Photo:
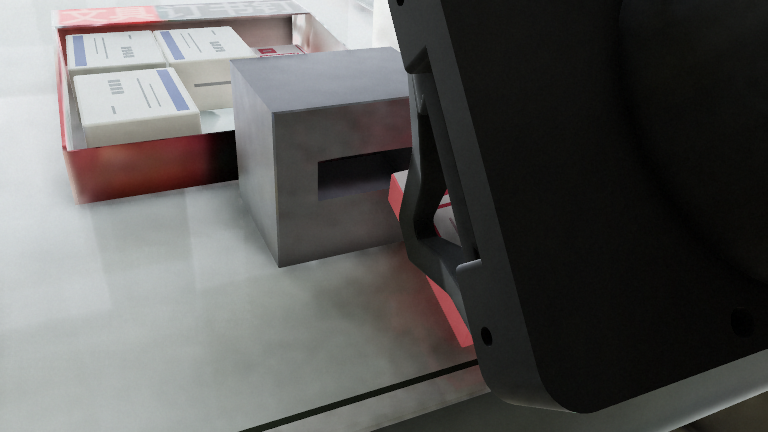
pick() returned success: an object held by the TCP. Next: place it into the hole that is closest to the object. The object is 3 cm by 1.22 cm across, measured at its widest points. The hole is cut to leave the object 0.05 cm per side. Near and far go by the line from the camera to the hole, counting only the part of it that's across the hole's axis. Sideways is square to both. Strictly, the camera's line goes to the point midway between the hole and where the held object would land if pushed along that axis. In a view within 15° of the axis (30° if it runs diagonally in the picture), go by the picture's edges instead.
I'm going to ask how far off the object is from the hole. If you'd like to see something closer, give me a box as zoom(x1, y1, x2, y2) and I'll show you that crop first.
zoom(180, 0, 570, 390)
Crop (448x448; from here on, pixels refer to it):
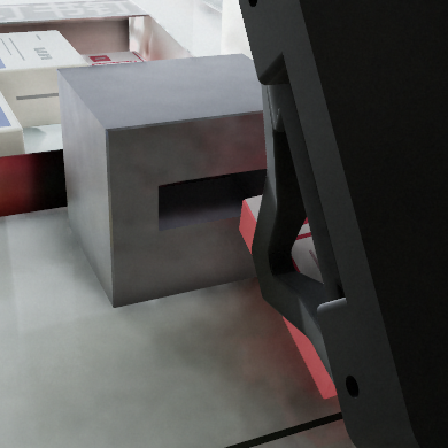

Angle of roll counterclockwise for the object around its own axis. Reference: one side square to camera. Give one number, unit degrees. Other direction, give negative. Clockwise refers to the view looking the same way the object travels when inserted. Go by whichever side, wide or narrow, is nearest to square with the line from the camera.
-27

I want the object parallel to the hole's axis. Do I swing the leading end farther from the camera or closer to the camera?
farther

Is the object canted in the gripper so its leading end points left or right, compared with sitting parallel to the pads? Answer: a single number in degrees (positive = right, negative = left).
0

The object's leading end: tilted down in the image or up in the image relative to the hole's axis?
up

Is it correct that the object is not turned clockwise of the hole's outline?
Yes

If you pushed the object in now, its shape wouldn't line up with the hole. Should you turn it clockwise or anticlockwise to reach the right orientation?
Turn it clockwise.

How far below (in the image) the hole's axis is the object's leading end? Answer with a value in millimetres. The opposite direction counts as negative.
-14

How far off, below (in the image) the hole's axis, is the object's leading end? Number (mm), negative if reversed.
-14

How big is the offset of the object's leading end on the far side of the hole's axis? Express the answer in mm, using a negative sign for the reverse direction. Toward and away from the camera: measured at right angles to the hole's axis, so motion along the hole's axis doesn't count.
+15

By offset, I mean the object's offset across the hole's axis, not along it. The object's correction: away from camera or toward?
Toward the camera.

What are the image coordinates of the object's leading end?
(291, 201)

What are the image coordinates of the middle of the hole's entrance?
(214, 198)

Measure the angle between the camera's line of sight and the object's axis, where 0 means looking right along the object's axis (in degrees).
56

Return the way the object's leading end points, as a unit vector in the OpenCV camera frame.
[-0.37, -0.76, 0.54]

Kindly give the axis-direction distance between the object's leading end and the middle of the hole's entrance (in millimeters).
5

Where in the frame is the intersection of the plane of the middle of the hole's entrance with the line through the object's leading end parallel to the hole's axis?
(282, 193)
